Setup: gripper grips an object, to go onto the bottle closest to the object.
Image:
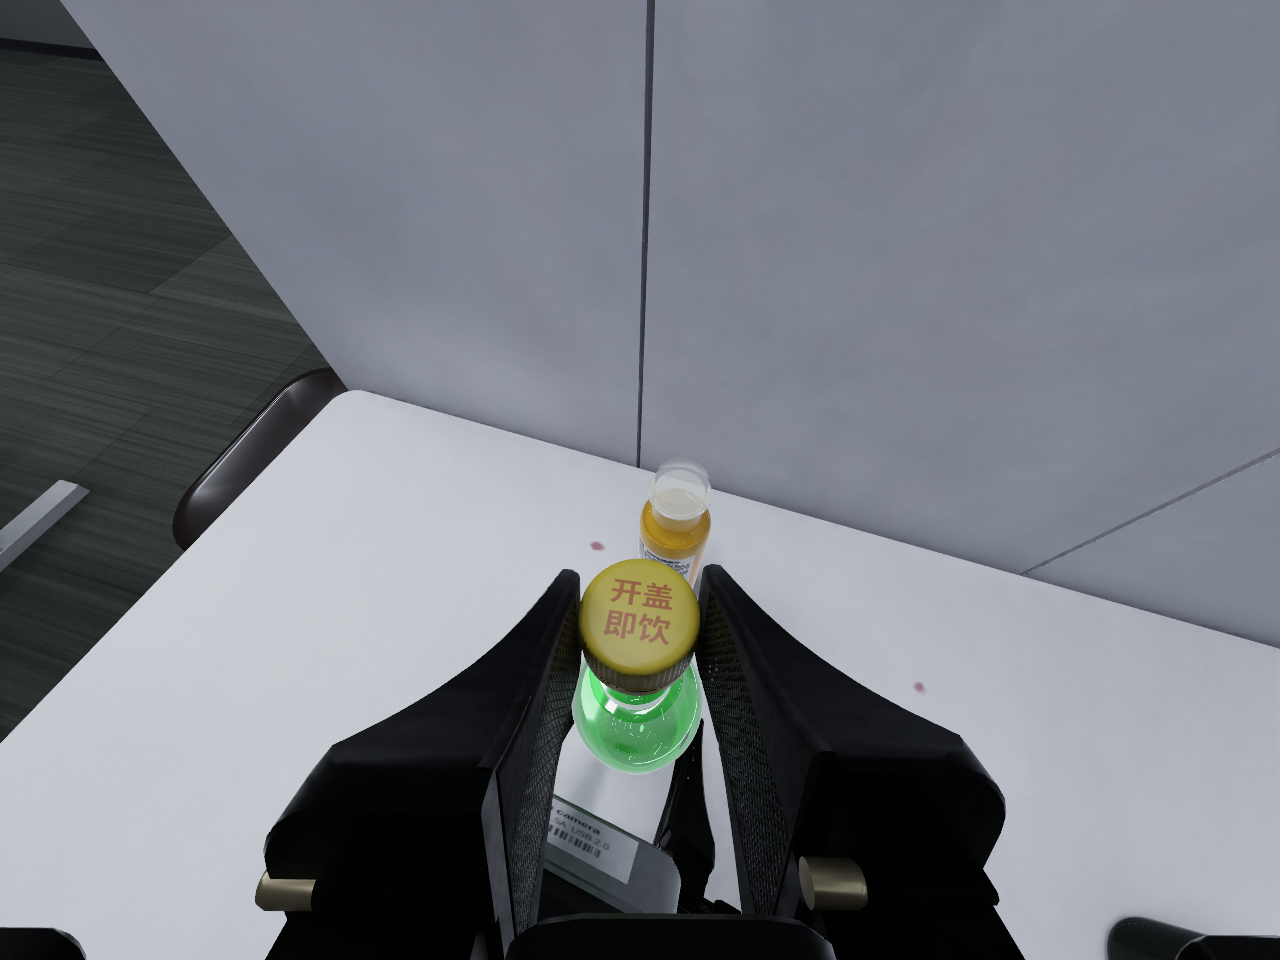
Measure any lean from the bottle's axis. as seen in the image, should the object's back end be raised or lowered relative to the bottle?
it should be lowered.
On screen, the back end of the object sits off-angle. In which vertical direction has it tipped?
Up
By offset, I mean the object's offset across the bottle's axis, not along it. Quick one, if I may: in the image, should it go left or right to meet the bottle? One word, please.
left
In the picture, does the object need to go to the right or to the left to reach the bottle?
It needs to go to the left.
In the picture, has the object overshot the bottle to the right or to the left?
It has overshot to the right.
